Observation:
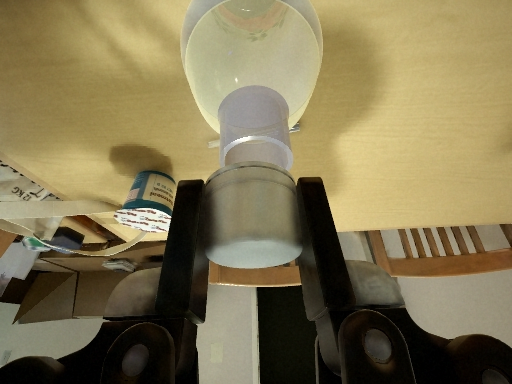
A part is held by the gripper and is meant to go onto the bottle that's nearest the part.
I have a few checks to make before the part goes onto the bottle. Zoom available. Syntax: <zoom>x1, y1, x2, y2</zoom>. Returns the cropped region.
<zoom>160, 100, 370, 310</zoom>
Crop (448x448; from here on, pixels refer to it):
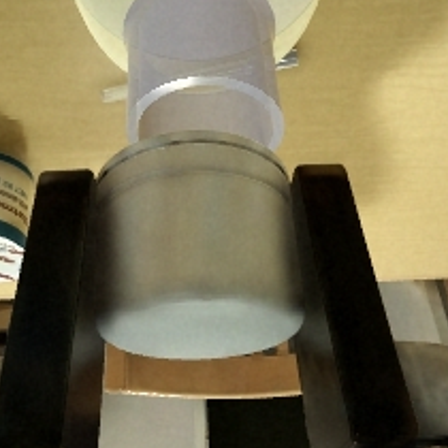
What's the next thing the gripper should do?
Move the part 2.6 mm to the right and 7.3 mm toward the viewer. Then slide it straight on.
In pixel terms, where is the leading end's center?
(192, 189)
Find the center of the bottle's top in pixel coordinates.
(206, 135)
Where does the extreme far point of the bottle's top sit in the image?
(206, 180)
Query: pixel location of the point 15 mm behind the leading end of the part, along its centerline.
(195, 274)
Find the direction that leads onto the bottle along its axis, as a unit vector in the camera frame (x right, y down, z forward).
[-0.03, -0.84, 0.54]
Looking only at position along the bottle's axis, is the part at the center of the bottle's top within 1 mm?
No
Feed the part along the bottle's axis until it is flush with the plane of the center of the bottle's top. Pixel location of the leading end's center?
(191, 163)
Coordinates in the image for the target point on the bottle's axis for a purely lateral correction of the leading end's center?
(207, 162)
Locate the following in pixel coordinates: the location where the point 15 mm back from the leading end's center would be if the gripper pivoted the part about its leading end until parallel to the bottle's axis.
(193, 274)
